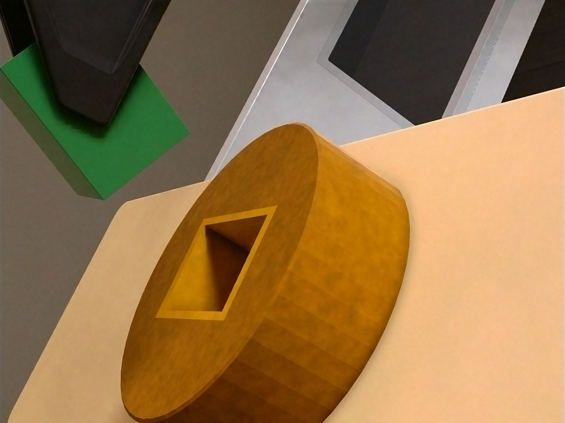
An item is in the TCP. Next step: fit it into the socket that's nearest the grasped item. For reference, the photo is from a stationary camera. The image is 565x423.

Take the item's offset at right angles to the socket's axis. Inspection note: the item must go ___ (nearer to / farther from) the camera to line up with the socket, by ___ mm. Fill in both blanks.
Farther from, 3.6 mm
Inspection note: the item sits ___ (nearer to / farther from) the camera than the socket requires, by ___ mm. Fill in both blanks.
Nearer to, 3.6 mm
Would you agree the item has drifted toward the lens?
Yes
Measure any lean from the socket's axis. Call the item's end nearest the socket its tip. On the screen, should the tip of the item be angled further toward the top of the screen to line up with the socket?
Yes
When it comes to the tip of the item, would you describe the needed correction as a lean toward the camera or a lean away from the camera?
Away
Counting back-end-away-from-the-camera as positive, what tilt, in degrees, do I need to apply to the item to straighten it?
-5 degrees
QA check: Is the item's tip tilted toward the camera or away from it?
The tip is tilted 5° toward the camera.
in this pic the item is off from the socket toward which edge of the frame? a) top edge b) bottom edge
a
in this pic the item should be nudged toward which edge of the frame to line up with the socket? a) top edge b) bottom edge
b
